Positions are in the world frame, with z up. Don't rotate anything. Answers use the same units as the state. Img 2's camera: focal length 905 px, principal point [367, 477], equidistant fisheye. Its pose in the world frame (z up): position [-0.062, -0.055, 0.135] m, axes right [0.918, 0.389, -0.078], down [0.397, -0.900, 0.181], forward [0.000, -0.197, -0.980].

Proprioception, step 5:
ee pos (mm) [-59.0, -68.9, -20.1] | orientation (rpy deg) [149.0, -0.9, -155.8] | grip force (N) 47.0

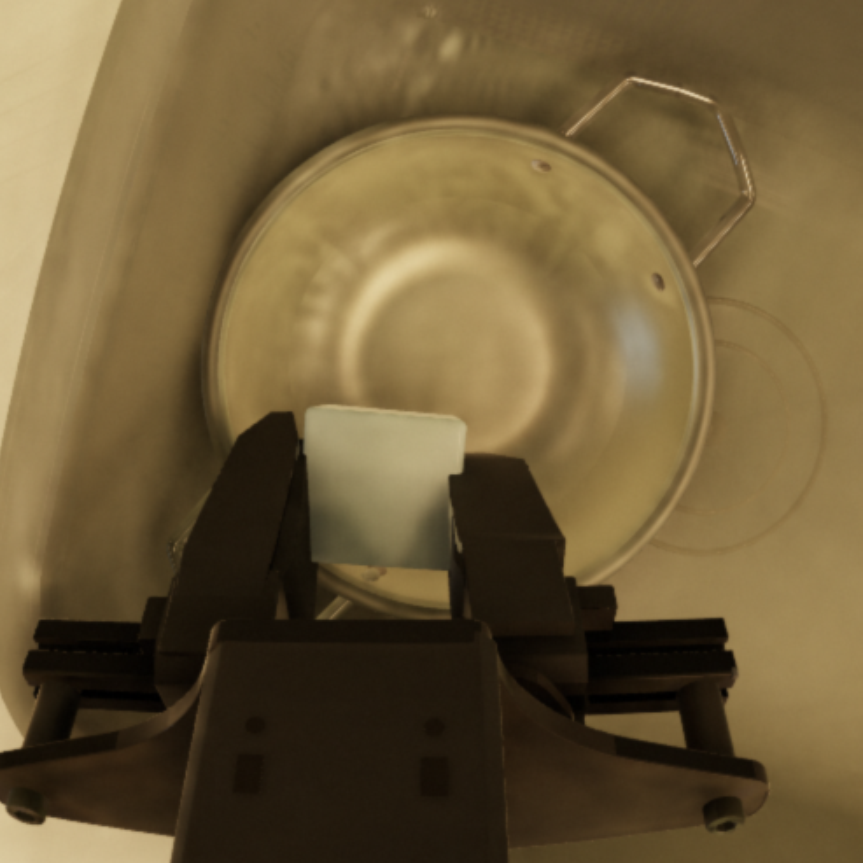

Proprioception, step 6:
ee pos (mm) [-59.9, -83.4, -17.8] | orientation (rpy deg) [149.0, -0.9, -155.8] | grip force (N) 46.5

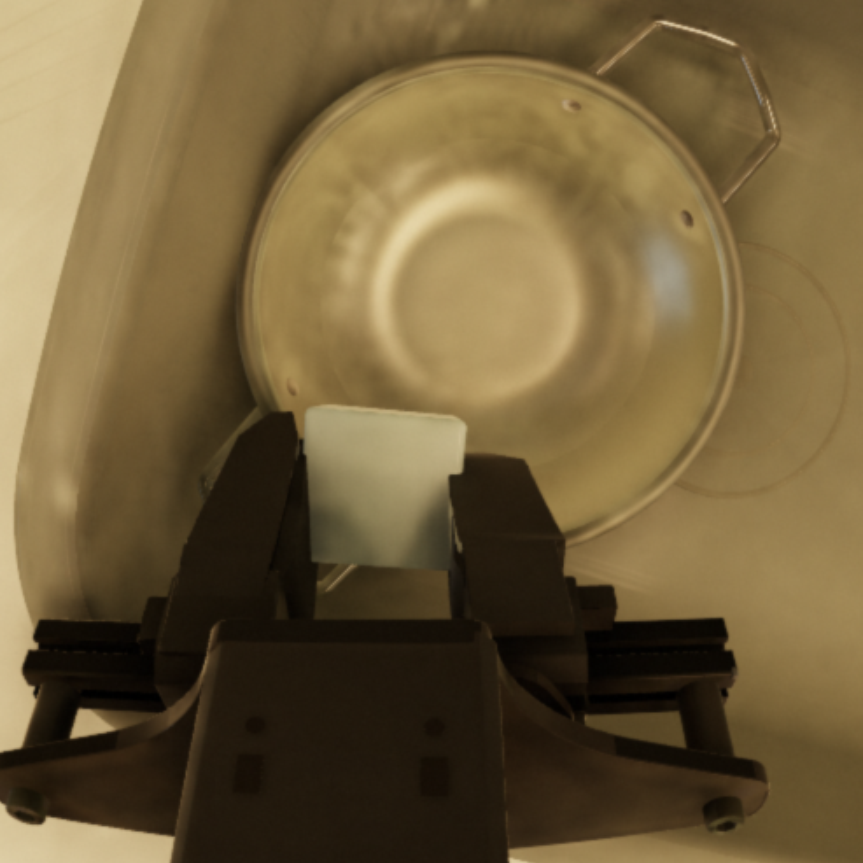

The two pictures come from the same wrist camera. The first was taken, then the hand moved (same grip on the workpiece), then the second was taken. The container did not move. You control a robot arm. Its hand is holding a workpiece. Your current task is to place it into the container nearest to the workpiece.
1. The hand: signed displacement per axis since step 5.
[-0.9, -14.5, 2.3]
